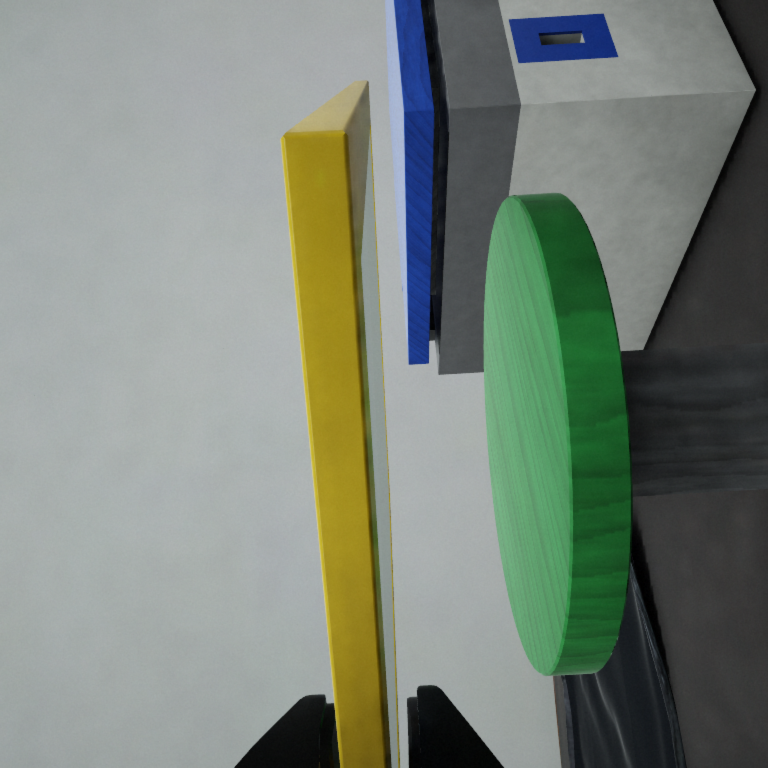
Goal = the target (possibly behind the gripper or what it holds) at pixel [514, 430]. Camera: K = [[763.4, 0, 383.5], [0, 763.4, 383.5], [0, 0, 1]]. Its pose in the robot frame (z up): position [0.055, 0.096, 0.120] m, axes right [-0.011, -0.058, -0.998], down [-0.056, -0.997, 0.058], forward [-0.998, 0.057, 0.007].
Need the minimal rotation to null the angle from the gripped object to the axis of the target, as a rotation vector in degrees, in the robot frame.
[1, 0, 0]
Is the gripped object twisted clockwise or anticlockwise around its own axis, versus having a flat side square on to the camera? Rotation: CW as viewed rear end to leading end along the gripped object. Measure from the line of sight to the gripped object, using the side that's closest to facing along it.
clockwise
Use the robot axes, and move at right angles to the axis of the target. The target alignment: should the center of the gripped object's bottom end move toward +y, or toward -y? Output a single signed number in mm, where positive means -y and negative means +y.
-1.2
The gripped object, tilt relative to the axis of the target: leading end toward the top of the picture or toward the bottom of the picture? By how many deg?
down, 1 deg
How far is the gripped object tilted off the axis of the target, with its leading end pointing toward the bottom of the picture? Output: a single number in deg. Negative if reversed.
1
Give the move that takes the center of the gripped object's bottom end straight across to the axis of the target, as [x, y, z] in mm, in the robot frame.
[0.0, 1.2, 0.0]
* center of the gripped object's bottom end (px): (384, 446)
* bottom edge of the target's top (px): (531, 667)
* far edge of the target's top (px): (486, 433)
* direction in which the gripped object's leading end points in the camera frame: [1.00, -0.05, -0.01]
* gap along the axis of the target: 20.6 mm
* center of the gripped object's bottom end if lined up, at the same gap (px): (383, 438)
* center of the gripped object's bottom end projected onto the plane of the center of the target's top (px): (515, 438)
